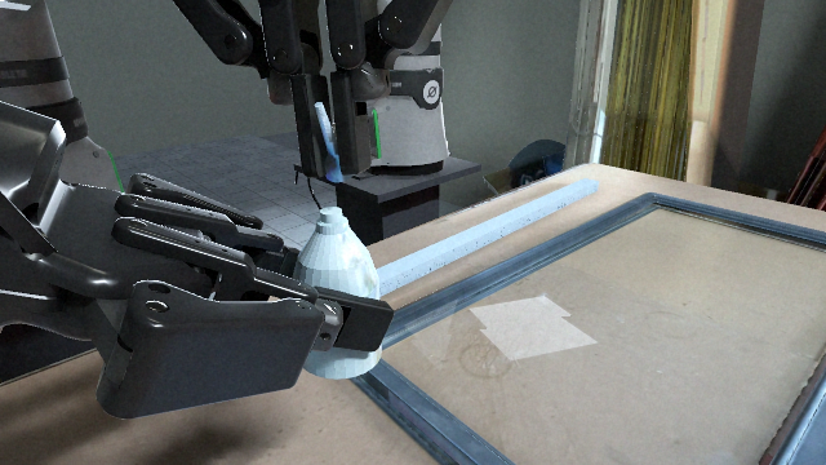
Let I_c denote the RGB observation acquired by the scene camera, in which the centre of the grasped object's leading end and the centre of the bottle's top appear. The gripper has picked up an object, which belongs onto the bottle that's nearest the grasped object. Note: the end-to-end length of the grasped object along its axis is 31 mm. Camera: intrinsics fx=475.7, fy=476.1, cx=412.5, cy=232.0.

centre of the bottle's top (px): (331, 210)
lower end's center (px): (341, 171)
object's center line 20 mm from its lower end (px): (327, 131)
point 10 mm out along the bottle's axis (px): (329, 187)
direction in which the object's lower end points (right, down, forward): [0.14, 0.67, 0.73]
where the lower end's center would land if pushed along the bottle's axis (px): (343, 206)
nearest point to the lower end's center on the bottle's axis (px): (328, 175)
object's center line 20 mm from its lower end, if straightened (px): (337, 122)
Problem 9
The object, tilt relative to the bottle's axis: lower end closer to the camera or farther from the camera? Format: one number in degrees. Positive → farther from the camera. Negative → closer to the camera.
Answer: 21.9
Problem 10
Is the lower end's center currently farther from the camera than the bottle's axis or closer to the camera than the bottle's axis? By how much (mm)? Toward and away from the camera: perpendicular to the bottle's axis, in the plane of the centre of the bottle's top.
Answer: 4.2 mm farther
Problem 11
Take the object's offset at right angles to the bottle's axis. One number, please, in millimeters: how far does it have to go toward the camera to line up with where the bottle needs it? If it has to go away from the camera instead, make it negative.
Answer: +4.2 mm
